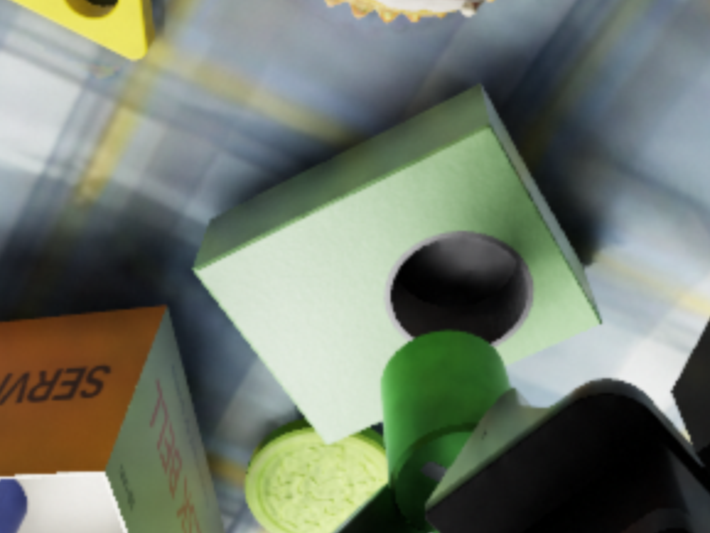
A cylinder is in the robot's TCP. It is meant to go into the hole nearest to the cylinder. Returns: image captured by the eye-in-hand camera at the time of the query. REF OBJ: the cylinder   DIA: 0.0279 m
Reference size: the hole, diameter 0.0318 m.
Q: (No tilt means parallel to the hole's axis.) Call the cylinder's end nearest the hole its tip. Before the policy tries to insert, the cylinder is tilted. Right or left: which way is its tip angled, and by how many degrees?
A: Left, 4 degrees
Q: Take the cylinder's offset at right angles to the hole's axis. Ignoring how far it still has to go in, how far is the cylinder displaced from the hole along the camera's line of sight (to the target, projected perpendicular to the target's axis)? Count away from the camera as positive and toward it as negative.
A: +10.5 mm
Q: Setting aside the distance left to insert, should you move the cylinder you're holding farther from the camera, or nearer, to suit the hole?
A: Nearer
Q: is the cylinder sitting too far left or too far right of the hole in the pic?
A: too far left
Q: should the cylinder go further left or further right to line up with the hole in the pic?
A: further right
